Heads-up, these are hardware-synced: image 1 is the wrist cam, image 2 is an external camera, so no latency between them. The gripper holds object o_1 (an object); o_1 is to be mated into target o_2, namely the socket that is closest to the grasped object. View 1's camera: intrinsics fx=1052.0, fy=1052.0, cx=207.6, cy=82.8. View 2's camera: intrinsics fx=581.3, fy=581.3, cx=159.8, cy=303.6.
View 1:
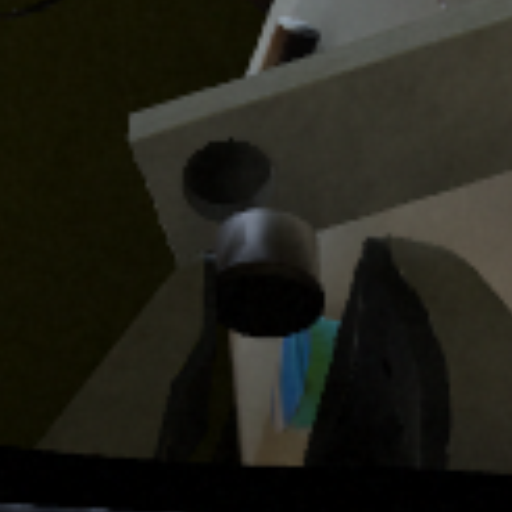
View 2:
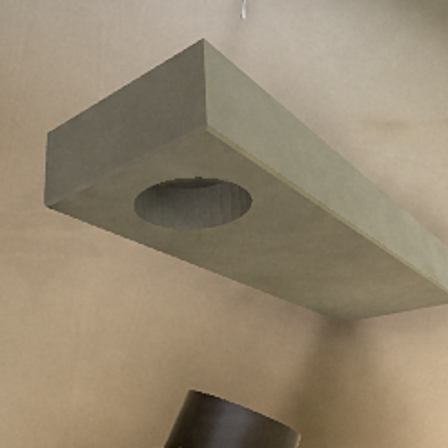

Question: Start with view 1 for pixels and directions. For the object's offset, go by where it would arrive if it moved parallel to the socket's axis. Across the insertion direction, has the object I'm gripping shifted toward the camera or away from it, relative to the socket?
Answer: It has shifted toward the camera.
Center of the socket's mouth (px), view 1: (229, 182)
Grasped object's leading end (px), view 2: (243, 413)
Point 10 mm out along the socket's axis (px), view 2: (194, 276)
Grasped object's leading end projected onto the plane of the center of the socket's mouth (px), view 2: (232, 209)
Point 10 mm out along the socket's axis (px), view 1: (233, 211)
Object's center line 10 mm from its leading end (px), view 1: (264, 301)

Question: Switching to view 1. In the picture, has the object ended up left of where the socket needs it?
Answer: No
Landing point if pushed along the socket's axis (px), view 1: (249, 157)
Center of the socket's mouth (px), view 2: (192, 205)
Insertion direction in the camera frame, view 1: [-0.05, -0.38, 0.92]
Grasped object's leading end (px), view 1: (266, 242)

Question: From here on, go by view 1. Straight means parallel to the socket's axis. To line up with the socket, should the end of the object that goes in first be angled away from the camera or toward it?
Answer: away

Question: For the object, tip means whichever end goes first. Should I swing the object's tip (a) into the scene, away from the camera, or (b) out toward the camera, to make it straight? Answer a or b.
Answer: a
